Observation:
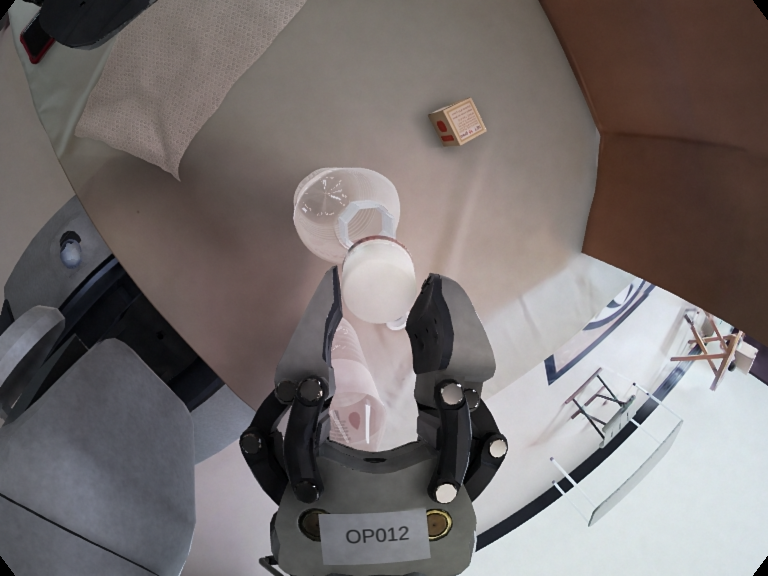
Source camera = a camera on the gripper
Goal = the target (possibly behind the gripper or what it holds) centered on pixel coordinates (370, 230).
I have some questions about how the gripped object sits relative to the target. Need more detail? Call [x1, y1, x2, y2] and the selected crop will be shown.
[240, 130, 430, 320]
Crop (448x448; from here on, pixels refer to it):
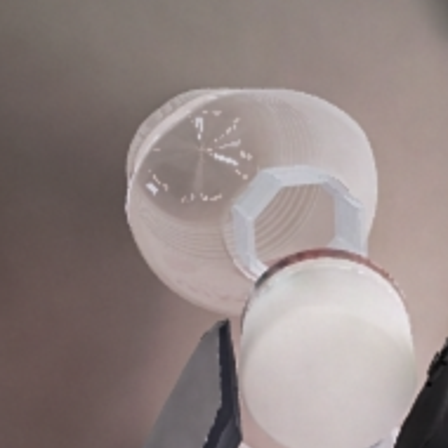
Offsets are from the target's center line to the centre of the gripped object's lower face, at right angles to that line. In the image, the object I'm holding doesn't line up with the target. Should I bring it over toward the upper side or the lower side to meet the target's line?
upper
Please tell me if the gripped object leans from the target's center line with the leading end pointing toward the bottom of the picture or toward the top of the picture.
Up
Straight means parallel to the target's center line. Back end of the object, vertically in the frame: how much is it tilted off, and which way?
8.4°, down
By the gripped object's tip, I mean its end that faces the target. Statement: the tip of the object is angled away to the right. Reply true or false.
true
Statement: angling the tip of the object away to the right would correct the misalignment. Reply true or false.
false
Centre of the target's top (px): (308, 237)
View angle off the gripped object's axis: 27.0°
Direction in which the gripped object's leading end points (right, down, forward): [-0.03, -0.51, 0.86]
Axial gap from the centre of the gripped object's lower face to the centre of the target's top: 10 mm
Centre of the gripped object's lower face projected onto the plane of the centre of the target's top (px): (311, 312)
